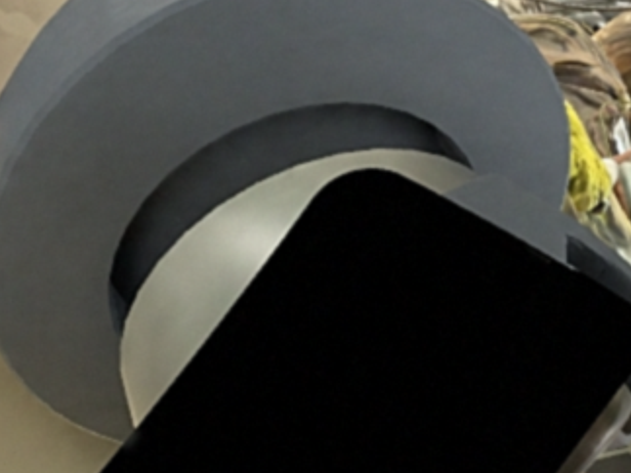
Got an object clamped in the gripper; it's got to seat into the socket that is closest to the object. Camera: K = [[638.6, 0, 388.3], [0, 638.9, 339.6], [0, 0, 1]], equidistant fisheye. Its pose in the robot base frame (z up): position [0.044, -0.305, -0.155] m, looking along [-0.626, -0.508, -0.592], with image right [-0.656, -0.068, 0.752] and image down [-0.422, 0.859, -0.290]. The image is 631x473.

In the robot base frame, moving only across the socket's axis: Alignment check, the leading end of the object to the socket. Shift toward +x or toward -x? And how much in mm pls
-x, 2.2 mm
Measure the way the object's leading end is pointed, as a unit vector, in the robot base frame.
[0.26, -0.87, -0.43]
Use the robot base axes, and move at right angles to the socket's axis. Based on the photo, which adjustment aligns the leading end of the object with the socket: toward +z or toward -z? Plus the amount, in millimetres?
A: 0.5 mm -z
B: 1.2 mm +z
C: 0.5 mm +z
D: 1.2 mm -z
D
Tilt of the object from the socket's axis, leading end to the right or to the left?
Left
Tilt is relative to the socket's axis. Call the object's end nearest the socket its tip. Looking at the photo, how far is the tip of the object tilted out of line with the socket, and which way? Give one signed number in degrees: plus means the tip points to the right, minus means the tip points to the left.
-2°
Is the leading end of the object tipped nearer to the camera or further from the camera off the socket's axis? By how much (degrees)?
Nearer, 1°
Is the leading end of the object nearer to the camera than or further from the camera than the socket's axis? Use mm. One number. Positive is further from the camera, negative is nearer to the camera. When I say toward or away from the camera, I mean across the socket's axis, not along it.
-2.5
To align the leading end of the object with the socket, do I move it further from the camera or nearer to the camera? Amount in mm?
Further, 2.5 mm
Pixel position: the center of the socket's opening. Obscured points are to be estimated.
(306, 277)
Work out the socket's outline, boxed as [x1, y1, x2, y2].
[108, 102, 480, 399]
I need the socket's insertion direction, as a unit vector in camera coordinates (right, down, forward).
[-0.40, -0.74, 0.54]
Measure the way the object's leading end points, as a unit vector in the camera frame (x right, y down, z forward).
[-0.43, -0.73, 0.53]
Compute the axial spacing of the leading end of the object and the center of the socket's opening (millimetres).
11.7 mm
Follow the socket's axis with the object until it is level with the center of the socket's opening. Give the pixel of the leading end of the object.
(301, 267)
